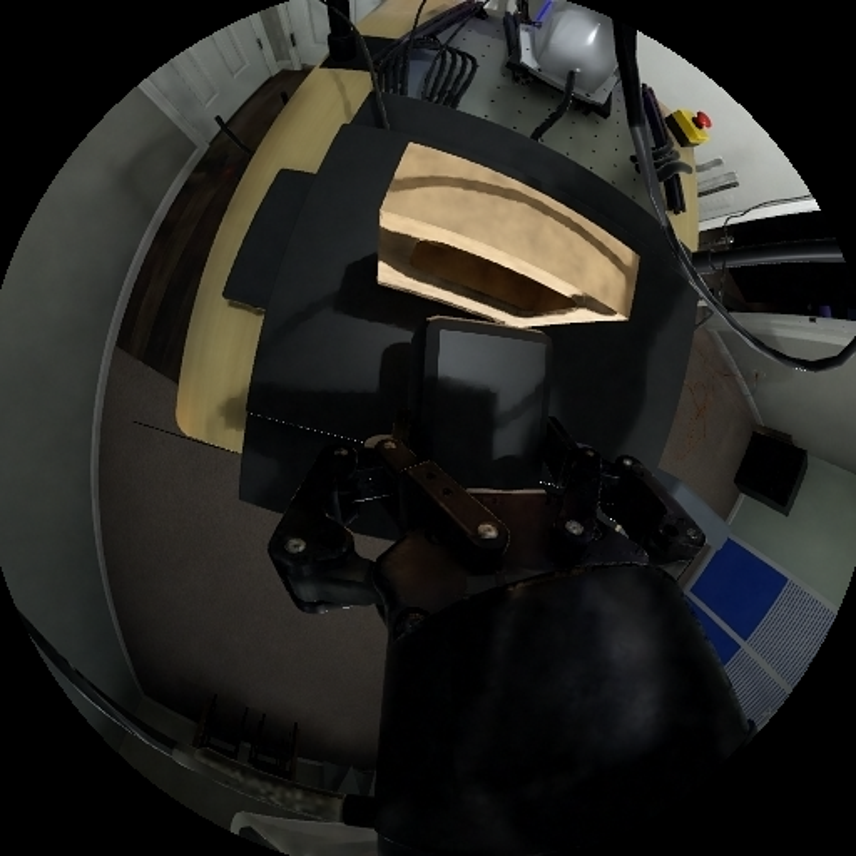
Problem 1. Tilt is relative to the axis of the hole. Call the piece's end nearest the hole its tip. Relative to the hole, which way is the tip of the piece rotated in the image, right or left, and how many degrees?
Left, 13.2 degrees

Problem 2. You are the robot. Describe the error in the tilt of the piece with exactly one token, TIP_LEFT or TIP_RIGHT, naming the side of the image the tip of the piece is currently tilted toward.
TIP_LEFT

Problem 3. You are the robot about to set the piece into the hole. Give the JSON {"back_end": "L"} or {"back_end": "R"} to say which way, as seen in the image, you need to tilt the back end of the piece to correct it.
{"back_end": "L"}

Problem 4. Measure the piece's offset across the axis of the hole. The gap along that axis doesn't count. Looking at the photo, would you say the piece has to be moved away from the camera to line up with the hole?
No

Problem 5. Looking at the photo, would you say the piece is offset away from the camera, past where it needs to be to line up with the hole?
Yes

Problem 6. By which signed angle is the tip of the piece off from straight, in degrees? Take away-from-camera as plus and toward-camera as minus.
+2.5°

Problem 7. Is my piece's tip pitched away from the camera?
Yes.
